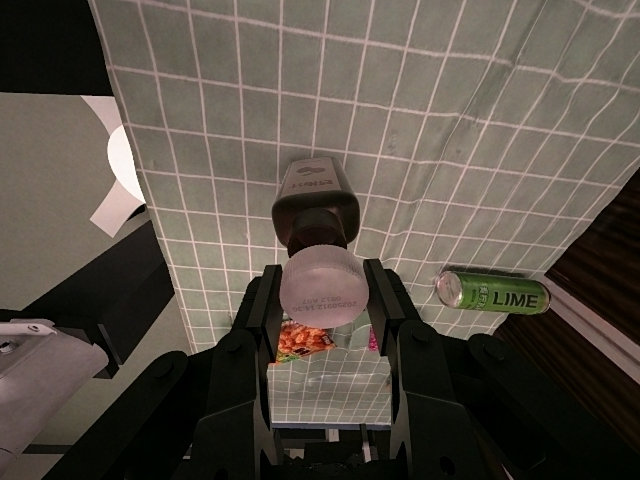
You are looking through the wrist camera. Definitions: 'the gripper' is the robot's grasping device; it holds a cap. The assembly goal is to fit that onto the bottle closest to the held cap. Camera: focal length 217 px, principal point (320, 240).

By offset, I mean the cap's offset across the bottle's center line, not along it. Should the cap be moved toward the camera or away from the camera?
toward the camera
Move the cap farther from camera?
No
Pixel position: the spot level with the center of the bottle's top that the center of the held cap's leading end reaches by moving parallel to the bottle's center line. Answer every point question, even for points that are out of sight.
(322, 256)
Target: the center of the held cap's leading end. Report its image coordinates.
(323, 278)
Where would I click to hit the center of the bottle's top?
(317, 250)
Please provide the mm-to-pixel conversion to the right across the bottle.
1.7
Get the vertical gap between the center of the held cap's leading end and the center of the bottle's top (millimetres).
19
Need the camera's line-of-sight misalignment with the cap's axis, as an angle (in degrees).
42
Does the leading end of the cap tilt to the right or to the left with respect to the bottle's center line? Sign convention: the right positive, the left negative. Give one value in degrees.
0
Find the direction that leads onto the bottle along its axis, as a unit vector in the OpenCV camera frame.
[-0.02, -0.53, 0.85]
